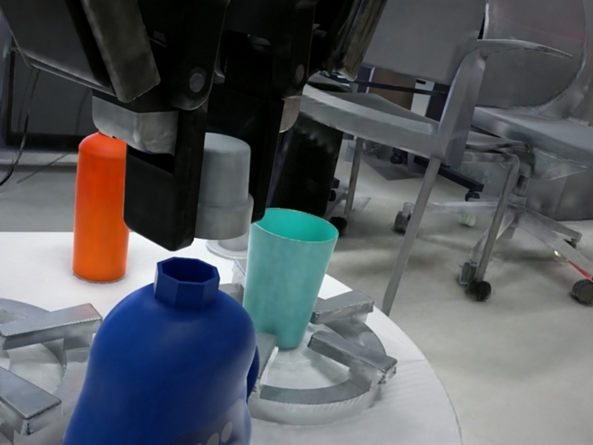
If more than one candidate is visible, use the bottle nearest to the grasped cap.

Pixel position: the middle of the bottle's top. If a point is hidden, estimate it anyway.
[188, 270]

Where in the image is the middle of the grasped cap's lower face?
[205, 223]

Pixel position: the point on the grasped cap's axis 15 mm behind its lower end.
[211, 171]

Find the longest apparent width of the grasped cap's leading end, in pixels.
90 px

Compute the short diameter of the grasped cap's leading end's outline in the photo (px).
32 px

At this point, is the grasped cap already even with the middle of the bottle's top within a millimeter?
no

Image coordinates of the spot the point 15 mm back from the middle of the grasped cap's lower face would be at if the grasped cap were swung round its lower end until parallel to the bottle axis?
[213, 172]

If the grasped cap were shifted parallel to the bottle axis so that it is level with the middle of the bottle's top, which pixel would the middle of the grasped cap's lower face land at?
[195, 284]

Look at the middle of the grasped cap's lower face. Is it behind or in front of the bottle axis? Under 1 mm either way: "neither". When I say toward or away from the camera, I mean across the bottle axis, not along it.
in front

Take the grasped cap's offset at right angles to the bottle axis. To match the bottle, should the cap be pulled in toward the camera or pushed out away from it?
Pushed out

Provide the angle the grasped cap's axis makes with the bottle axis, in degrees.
2 deg
